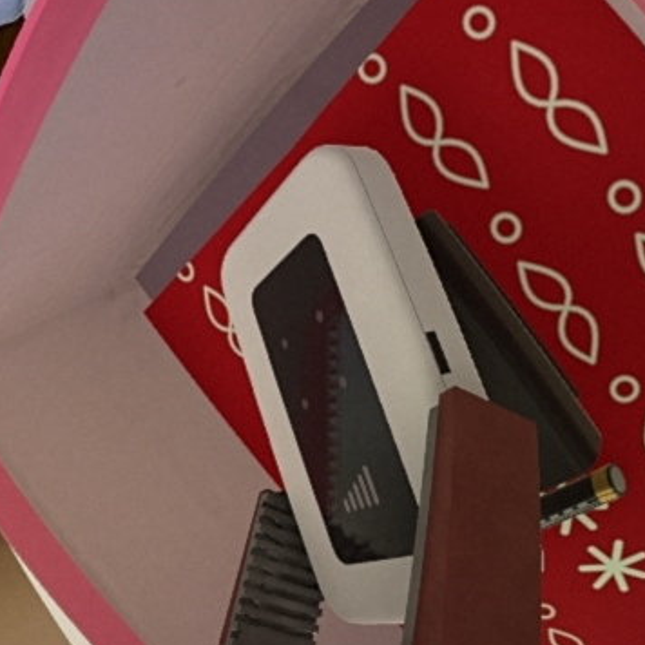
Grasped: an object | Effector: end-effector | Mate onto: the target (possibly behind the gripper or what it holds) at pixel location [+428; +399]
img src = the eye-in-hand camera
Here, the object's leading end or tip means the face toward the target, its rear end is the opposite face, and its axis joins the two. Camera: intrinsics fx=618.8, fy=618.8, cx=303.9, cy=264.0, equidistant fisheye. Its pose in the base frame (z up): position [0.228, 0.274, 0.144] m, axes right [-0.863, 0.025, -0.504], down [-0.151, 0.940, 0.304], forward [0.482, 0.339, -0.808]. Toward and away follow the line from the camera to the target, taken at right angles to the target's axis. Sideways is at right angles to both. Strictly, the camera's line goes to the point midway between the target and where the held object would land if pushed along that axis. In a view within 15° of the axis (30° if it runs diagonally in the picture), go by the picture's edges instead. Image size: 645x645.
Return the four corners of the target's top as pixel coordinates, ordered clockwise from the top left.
(277, 328), (407, 222), (592, 472), (440, 535)

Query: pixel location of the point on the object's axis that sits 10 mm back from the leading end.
(344, 403)

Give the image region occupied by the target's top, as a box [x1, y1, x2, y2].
[277, 222, 592, 535]

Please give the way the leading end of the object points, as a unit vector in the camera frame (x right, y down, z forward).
[0.81, -0.07, 0.58]

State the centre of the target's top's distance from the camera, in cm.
16.3 cm

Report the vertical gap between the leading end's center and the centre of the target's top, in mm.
26 mm

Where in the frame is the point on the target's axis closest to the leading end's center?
(388, 454)

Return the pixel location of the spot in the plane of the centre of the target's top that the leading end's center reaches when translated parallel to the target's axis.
(422, 344)

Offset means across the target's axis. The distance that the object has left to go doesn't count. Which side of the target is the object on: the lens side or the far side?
the lens side

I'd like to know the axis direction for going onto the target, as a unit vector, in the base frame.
[0.00, 0.00, -1.00]

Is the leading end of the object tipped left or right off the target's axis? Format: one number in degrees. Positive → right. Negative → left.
+26.0

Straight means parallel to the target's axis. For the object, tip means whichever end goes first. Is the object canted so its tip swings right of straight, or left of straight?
Right

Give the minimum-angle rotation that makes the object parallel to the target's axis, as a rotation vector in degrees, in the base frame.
[-9, -25, 0]

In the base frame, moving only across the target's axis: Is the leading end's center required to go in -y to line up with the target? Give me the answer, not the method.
No

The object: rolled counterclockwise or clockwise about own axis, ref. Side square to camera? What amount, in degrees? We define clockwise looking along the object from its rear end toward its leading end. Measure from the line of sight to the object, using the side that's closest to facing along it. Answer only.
Counterclockwise, 8.4 degrees

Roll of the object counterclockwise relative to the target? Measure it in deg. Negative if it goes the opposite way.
-2.3

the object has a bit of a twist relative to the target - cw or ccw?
cw

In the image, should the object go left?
No

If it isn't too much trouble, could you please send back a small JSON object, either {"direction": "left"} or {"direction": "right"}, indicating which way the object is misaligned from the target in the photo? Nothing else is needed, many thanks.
{"direction": "left"}
